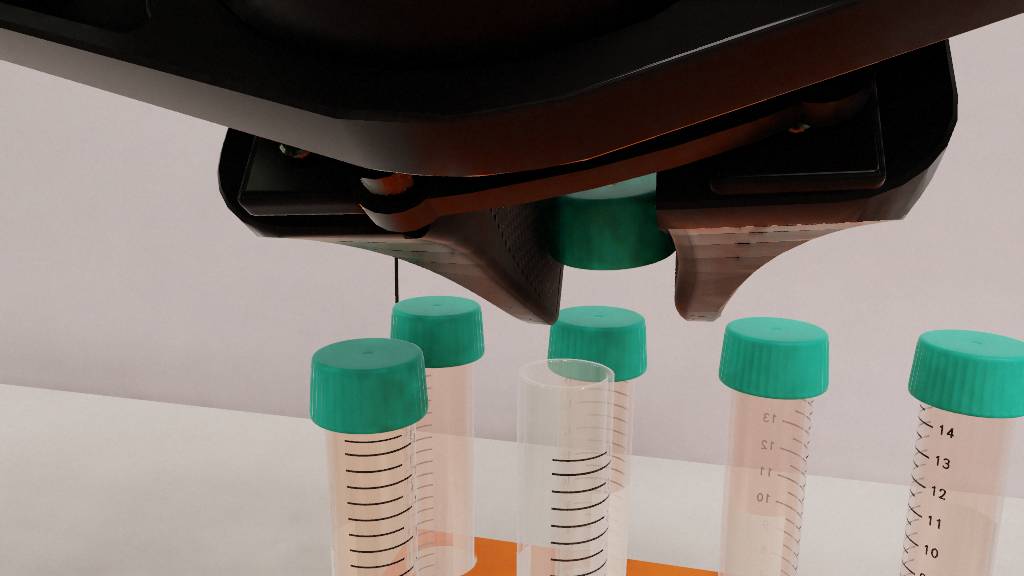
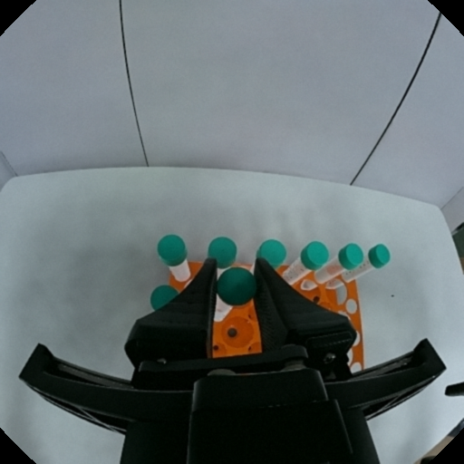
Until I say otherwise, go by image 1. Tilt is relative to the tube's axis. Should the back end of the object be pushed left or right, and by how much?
Right, 5°
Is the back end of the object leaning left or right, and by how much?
Left, 5°
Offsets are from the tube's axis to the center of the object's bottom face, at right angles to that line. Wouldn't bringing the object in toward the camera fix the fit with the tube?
Yes
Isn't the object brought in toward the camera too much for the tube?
No
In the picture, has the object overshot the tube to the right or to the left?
It has overshot to the right.
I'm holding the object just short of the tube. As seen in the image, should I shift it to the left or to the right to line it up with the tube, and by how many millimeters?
To the left, 7 mm
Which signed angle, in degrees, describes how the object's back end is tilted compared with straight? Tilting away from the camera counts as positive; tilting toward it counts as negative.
-9°
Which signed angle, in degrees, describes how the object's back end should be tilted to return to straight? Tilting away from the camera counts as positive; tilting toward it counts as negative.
+9°
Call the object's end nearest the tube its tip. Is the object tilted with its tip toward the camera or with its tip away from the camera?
It's tilted 9° with its tip away from the camera.
